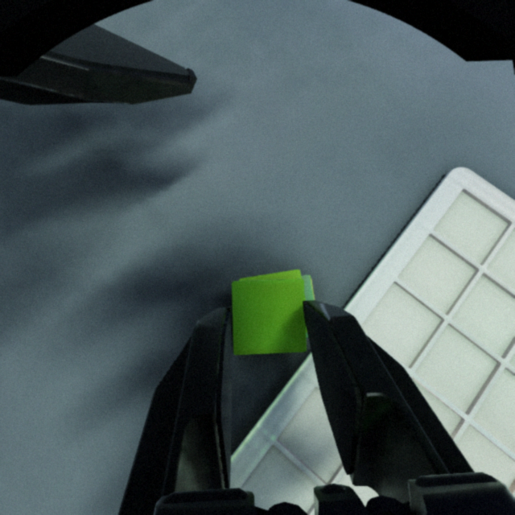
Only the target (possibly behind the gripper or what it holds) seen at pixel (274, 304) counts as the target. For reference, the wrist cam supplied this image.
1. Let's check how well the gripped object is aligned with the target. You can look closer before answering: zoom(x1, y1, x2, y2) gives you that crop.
zoom(190, 260, 360, 430)
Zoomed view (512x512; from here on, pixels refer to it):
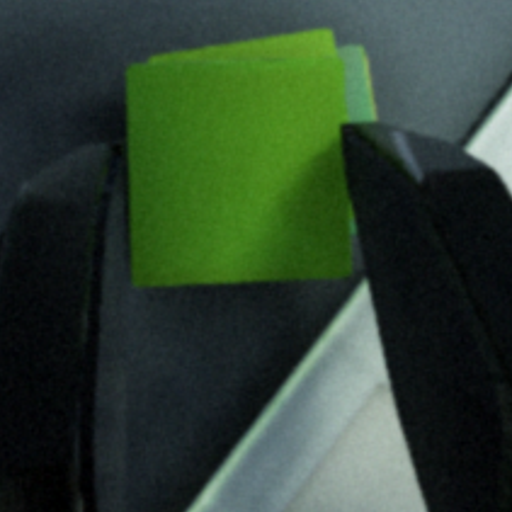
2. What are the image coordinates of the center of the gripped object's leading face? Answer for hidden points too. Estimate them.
[236, 167]
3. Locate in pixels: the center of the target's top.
[255, 135]
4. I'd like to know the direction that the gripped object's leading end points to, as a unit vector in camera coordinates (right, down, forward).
[-0.04, 0.03, 1.00]
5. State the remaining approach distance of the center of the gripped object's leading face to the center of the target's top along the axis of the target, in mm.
Can't tell exactly from nearly end-on: about 5 to 18 mm. A look from the side would help.
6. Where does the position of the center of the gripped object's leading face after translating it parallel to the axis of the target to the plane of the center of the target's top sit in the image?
[233, 166]
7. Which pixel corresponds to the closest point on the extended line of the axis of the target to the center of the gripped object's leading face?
[261, 131]
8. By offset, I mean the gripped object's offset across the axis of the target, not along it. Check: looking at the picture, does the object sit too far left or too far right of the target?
Too far left
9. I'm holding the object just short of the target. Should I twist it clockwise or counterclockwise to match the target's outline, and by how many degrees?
Counterclockwise, 7 degrees.
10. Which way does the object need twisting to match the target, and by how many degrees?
Counterclockwise, 7°
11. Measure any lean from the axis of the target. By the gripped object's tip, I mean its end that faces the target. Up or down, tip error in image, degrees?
Up 9°
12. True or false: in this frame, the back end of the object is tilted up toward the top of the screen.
False
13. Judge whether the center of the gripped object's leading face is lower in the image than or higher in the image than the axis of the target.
lower
